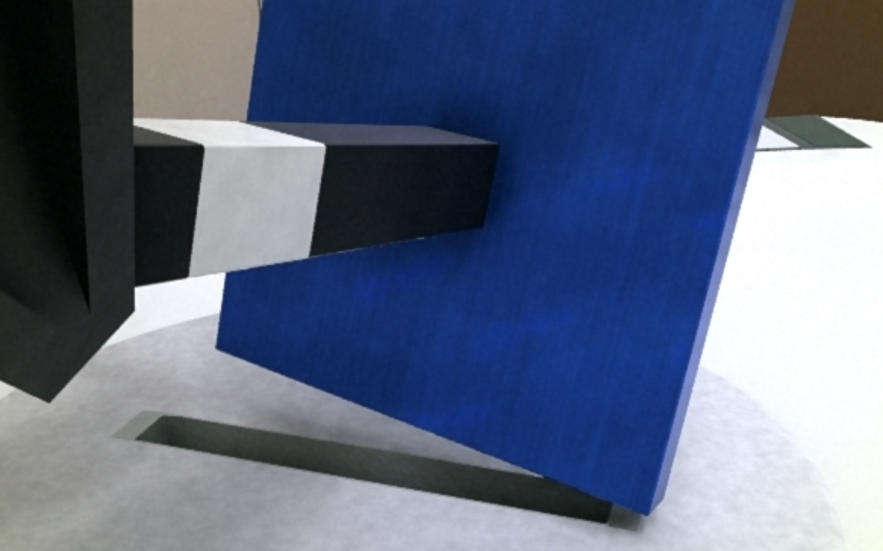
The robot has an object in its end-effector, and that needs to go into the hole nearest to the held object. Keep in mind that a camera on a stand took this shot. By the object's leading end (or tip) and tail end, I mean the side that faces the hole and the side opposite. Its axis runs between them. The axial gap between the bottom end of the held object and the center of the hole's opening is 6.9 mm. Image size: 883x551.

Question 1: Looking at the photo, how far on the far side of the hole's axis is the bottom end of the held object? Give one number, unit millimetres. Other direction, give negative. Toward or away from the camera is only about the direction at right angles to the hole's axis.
1.2
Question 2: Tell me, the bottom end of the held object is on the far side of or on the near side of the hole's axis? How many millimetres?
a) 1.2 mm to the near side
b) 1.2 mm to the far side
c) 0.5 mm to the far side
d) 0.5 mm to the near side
b
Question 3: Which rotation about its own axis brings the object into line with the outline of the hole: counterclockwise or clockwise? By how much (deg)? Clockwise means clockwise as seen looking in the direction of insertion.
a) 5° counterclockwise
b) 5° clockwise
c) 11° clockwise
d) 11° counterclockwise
d
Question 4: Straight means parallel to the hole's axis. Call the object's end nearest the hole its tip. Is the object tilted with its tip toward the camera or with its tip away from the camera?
It's tilted 7° with its tip toward the camera.
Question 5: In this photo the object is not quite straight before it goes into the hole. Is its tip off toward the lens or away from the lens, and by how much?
Toward the lens, 7°
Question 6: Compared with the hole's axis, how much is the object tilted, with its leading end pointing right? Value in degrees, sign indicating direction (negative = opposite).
-12
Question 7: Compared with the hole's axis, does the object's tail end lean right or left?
right
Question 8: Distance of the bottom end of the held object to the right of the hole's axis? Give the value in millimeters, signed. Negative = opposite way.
8.9
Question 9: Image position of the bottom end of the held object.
[420, 418]
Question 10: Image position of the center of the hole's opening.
[363, 463]
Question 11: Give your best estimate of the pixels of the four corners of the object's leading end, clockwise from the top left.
[213, 349], [243, 341], [663, 500], [647, 518]
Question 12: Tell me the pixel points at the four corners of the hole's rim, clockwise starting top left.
[133, 439], [164, 413], [617, 490], [606, 524]
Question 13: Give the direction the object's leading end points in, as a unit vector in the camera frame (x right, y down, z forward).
[-0.18, 0.95, 0.25]
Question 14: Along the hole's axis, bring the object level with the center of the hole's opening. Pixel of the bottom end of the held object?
[420, 457]
